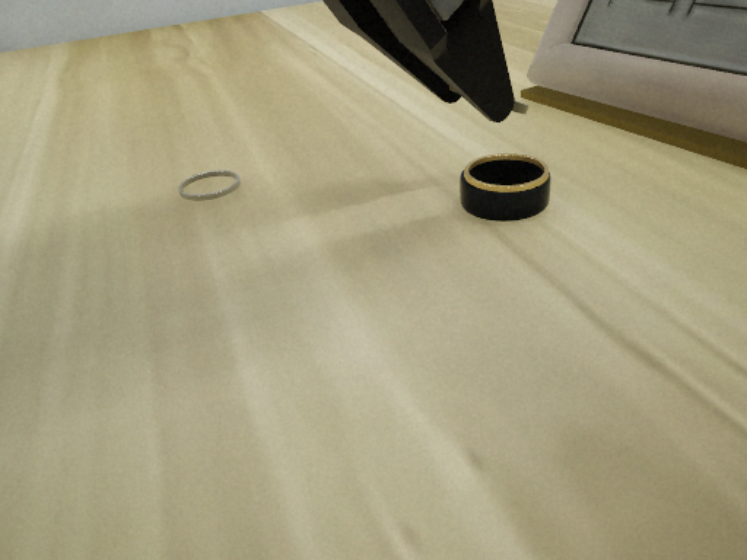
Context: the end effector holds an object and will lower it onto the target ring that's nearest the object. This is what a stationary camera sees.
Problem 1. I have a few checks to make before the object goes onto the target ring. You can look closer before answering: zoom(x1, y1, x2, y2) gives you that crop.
zoom(400, 10, 620, 230)
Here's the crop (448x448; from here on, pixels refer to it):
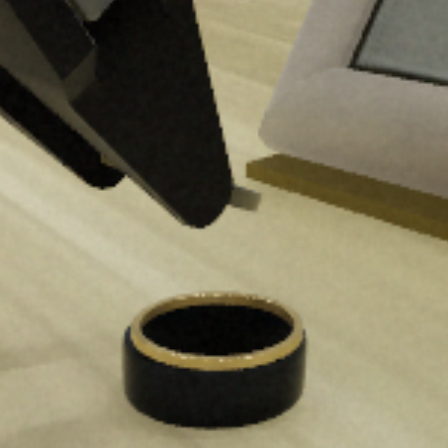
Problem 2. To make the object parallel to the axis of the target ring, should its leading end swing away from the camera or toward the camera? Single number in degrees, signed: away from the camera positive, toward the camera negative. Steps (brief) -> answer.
If it were straight, the object would be seen about 72° from end-on
It's seen about 88° from end-on
Its tail end leans 88 - 72 = 16° away from the camera, so its leading end points toward the camera
So: 16
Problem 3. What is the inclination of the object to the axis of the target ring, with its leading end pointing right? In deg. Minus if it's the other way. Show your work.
Leading end at (177, 187)
10 mm back along its center line: (205, 108)
If it were straight, that would be at (177, 107)
The difference has a component of 27.6 px right
At about 8.18 px/mm, that's 27.6 / 8.18 = 3.4 mm
Its tail end leans asin(3.4 / 10) = 20° that way, so its leading end points left
So: -20
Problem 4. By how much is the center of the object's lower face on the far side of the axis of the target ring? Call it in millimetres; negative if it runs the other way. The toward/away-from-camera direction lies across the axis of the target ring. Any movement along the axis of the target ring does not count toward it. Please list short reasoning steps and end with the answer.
Leading end at (177, 187), target ring at (216, 322)
Gap along the axis ≈ 14.0 mm
Pushed straight on, it lands at (177, 290)
Its miss has a component of 32.2 px away from the camera
Scale that way ≈ 2.99 px/mm
Offset = 32.2 / 2.99 = 10.8 mm
So: 10.8
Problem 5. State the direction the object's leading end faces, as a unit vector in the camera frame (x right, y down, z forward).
[-0.29, 0.90, 0.33]
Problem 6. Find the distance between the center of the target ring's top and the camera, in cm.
17.1 cm
